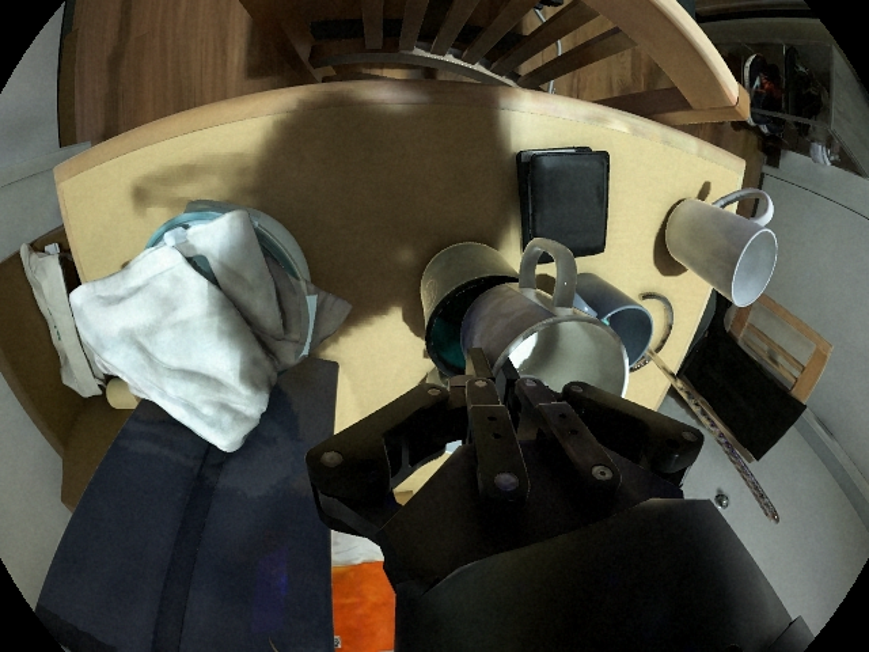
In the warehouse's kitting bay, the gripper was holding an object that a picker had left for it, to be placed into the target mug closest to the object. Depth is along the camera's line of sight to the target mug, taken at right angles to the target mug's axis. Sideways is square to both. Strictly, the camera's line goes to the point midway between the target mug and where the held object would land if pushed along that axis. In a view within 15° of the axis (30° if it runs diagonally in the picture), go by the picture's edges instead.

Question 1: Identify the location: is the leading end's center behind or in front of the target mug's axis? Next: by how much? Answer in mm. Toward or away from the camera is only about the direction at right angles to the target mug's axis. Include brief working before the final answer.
Leading end at (511, 333), target mug at (490, 336)
Gap along the axis ≈ 22.4 mm
Pushed straight in, it lands at (502, 317)
Its miss has a component of 10.7 px toward the viewer
Scale that way ≈ 1.02 px/mm
Offset = 10.7 / 1.02 = 10.5 mm
Final answer: in front, 10.5 mm
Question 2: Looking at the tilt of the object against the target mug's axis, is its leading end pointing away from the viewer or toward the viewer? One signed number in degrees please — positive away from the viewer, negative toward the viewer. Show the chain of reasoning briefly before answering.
Leading end at (511, 333)
50 mm back along its center line: (534, 360)
If it were straight, that would be at (535, 379)
The difference has a component of 15.1 px toward the viewer
At about 1.15 px/mm, that's 15.1 / 1.15 = 13.1 mm
Its back end leans asin(13.1 / 50) = 15° that way, so its leading end points away from the viewer
Final answer: 15
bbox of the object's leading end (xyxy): [460, 282, 558, 380]
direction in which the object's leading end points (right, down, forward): [-0.07, -0.29, 0.96]
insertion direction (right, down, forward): [-0.12, -0.53, 0.84]
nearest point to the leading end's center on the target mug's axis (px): (498, 352)
